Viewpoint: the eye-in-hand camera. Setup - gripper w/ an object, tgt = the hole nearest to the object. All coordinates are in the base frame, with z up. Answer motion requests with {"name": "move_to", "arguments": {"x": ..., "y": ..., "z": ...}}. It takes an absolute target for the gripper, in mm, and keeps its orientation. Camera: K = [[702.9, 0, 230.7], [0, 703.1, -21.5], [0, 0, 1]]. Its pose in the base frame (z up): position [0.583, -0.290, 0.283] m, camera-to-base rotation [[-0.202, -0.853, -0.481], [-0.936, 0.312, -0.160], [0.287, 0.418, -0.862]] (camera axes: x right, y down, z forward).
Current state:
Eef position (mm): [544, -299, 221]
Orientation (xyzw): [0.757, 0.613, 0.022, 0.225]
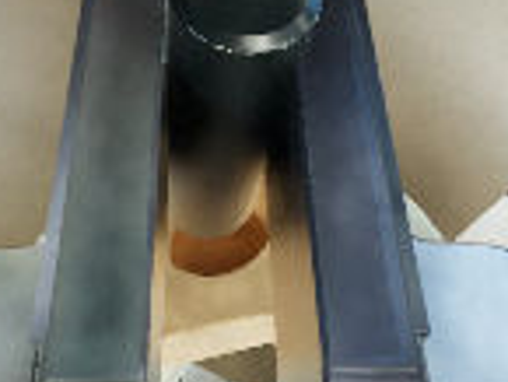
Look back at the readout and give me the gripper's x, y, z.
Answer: [544, -299, 221]

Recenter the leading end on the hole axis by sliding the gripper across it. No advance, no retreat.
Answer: {"name": "move_to", "arguments": {"x": 544, "y": -299, "z": 221}}

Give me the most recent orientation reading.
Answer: [0.757, 0.613, 0.022, 0.225]
